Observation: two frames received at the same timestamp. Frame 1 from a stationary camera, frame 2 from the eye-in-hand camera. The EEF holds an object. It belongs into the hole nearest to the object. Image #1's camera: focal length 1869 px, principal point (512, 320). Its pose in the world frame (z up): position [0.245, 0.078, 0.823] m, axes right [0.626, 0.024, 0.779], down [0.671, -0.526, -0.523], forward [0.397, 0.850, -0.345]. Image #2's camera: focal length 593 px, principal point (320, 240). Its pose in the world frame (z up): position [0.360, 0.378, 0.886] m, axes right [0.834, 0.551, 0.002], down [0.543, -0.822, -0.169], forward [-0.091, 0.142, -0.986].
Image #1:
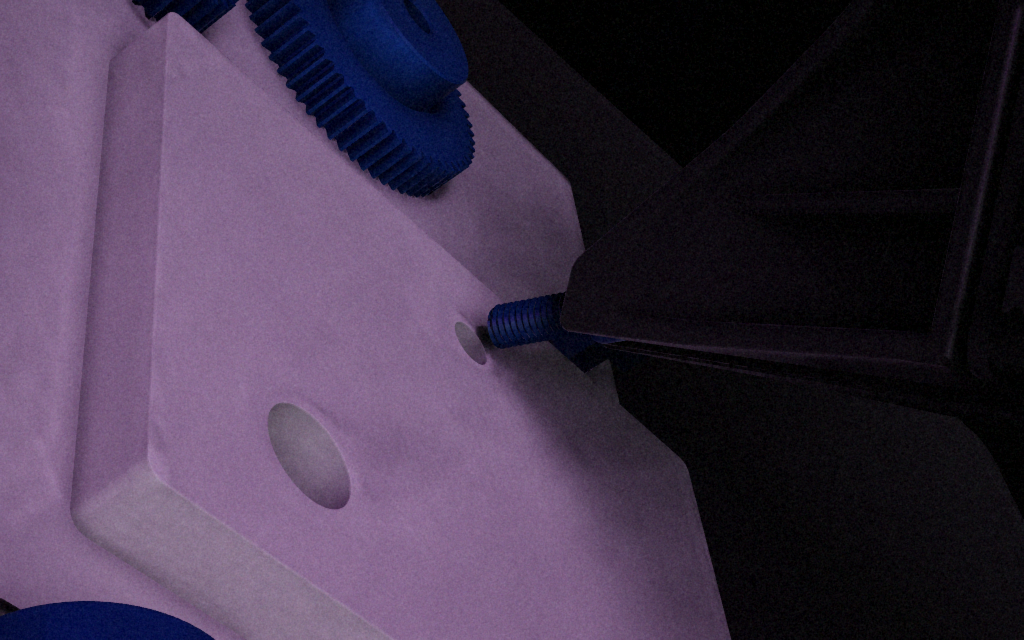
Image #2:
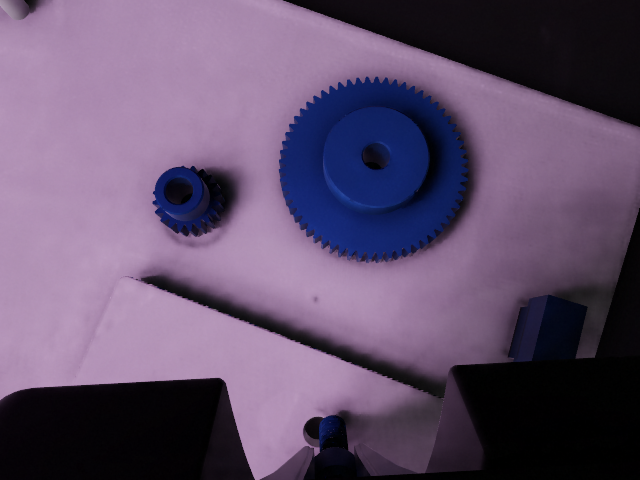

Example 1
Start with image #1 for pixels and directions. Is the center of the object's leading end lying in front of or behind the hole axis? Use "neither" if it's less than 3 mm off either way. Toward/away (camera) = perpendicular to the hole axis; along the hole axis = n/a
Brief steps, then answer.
Leading end at (498, 326), hole at (471, 342)
Gap along the axis ≈ 4.1 mm
Pushed straight in, it lands at (480, 339)
Its miss has a component of 9.7 px away from the viewer
Scale that way ≈ 2.06 px/mm
Offset = 9.7 / 2.06 = 4.7 mm
So: Behind
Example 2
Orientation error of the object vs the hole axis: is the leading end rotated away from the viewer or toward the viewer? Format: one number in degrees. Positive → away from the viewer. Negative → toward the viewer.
12
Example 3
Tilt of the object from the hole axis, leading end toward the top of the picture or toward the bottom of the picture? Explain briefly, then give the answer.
Leading end at (498, 326)
10 mm back along its center line: (546, 318)
If it were straight, that would be at (542, 297)
The difference has a component of 19.5 px toward the bottom of the picture
At about 5.68 px/mm, that's 19.5 / 5.68 = 3.4 mm
Its back end leans asin(3.4 / 10) = 20° that way, so its leading end points toward the top of the picture
So: Up
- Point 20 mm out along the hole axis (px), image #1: (560, 282)
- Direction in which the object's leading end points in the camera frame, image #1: [-0.85, 0.16, 0.50]
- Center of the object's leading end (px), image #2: (332, 426)
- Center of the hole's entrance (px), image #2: (318, 431)
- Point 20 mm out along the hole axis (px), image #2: (317, 442)
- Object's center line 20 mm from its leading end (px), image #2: (335, 467)
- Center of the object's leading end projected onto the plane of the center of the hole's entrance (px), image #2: (332, 424)
